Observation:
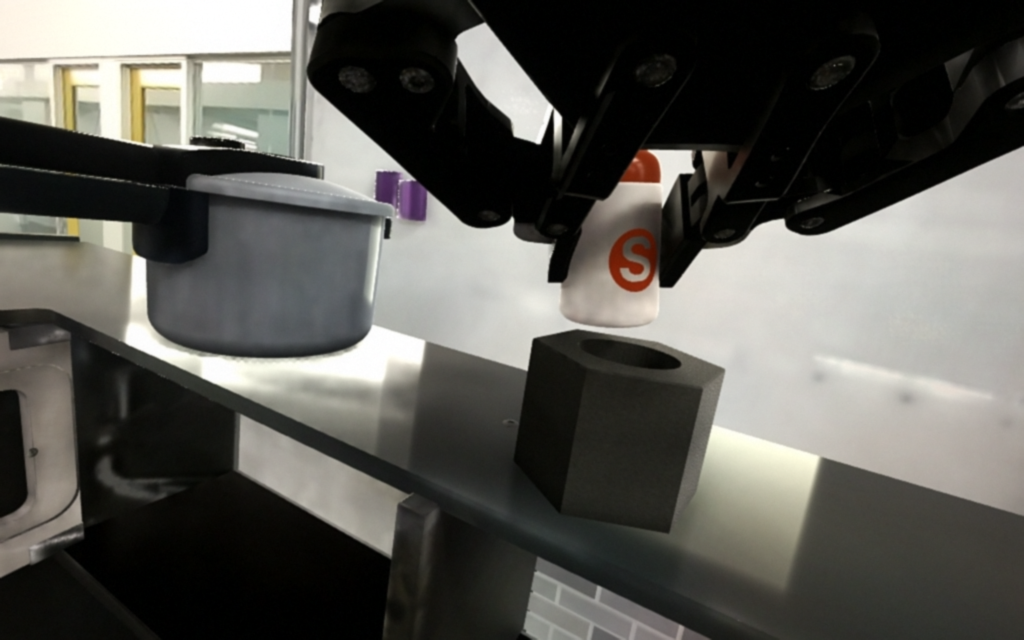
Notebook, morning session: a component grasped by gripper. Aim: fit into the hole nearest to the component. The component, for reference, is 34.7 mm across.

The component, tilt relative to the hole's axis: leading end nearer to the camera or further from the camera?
further
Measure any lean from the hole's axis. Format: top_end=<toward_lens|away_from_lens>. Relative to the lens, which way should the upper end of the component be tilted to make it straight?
top_end=away_from_lens
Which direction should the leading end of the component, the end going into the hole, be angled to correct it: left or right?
left
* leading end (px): (607, 317)
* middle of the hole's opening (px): (628, 352)
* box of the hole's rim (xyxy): [578, 339, 681, 369]
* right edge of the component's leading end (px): (655, 321)
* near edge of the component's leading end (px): (603, 329)
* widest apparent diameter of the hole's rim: 105 px
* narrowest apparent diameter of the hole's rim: 22 px
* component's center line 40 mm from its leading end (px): (614, 202)
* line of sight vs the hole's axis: 77.5°
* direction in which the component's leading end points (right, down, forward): [-0.01, 0.97, 0.25]
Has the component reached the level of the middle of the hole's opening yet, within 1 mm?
no
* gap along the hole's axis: 11 mm
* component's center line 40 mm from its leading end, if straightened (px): (628, 204)
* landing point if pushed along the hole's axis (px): (601, 346)
